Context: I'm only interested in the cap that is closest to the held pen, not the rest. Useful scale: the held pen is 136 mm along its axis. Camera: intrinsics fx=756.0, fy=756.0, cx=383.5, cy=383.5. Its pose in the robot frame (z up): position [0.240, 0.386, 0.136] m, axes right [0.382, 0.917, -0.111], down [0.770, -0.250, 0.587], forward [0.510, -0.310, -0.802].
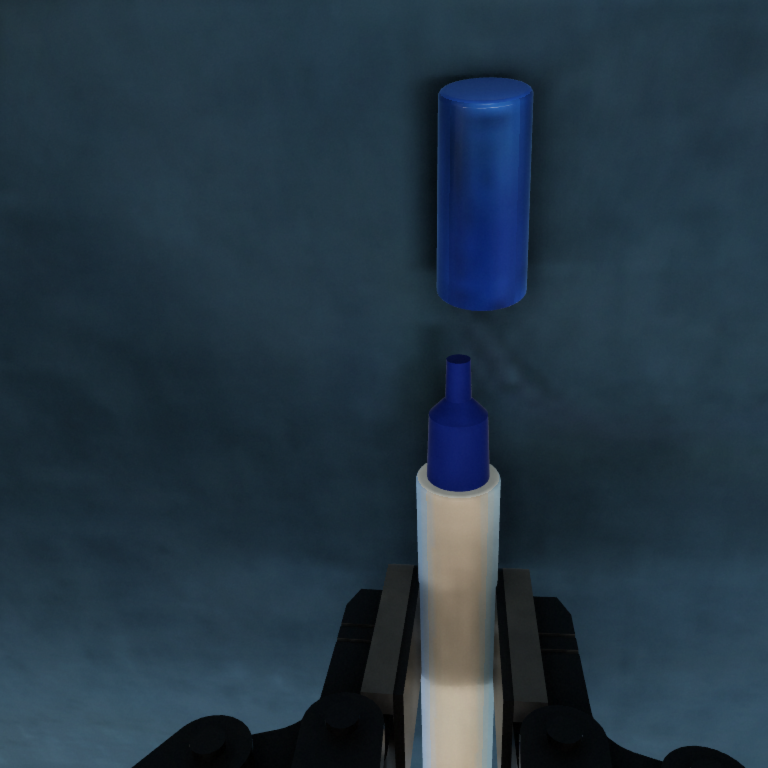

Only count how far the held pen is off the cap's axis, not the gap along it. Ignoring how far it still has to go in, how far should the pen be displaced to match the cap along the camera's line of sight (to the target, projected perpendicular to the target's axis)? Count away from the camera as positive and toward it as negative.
+4 mm
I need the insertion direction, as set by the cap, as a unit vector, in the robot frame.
[-0.94, 0.33, 0.00]
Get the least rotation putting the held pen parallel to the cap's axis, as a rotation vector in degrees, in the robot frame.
[4, 11, 0]
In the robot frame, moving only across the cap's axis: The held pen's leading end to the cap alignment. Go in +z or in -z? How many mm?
-z, 4 mm
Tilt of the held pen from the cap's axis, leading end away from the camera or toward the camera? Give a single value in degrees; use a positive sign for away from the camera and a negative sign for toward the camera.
11
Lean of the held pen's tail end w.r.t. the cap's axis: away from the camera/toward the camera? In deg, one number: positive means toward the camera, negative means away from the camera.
11
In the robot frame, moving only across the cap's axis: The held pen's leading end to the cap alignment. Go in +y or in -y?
+y
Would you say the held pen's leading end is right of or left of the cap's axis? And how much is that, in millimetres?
left, 4 mm
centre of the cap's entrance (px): x=481, y=288
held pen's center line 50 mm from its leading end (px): x=457, y=601
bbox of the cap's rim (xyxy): [440, 269, 523, 309]
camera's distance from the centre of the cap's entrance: 12.2 cm
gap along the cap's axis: 11 mm
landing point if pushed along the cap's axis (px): x=458, y=301
